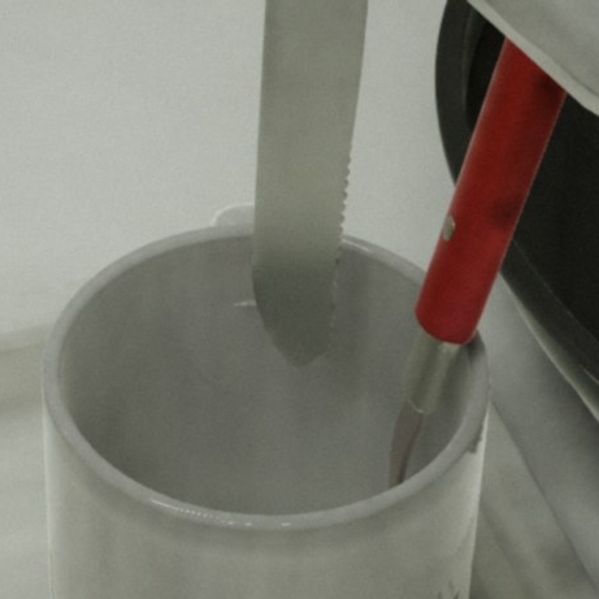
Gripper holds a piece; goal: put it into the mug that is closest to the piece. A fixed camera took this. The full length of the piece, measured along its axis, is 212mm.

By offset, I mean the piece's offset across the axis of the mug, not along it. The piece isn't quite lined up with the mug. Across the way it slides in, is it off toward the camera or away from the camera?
toward
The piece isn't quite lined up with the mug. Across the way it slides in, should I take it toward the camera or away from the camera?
away
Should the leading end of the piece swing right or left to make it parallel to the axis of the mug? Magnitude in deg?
2° right
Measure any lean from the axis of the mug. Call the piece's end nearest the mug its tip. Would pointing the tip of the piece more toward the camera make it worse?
No
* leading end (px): [300, 366]
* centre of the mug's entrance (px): [266, 365]
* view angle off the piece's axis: 42°
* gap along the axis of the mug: 0.25 cm
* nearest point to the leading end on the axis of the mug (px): [266, 355]
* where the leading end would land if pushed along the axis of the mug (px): [299, 376]
